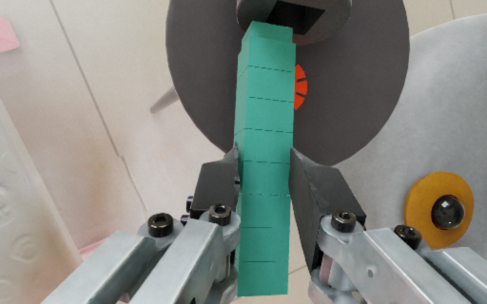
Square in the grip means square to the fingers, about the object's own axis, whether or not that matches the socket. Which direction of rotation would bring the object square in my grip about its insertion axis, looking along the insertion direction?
Counterclockwise
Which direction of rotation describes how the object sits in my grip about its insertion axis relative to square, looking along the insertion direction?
Clockwise
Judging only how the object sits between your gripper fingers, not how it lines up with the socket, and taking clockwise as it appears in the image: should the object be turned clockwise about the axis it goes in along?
No
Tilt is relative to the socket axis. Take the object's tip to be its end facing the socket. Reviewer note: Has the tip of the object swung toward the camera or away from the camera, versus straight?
The tip has swung 2° toward the camera.
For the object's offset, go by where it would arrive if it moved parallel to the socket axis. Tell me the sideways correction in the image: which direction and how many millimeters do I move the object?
Right, 11.3 mm
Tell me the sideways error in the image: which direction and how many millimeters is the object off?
Left, 11.3 mm
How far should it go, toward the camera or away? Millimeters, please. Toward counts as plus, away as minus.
+3.6 mm
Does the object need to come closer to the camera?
Yes.
